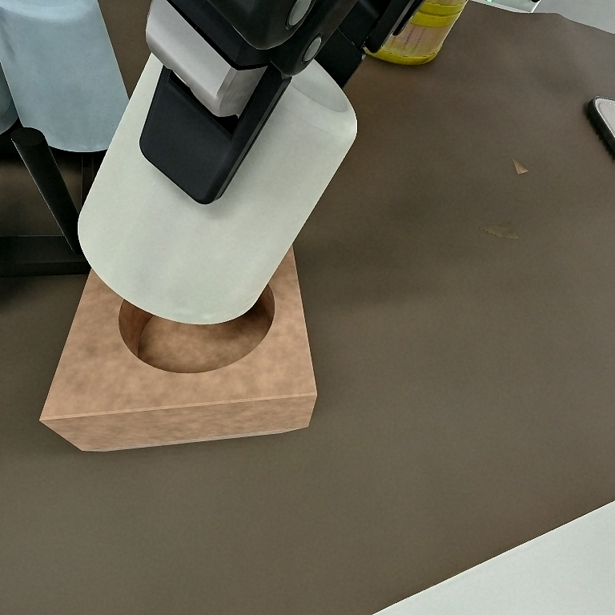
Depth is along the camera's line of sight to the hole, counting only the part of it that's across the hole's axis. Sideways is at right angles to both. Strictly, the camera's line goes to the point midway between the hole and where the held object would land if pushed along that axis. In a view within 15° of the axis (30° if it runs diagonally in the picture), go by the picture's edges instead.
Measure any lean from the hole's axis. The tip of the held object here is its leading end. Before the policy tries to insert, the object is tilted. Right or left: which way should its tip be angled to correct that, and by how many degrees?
Right, 28 degrees
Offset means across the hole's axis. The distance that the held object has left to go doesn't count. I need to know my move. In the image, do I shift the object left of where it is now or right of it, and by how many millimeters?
Right of it, 1.1 mm
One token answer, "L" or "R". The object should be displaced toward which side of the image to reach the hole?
R
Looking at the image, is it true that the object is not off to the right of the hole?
Yes
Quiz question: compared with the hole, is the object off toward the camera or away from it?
Toward it
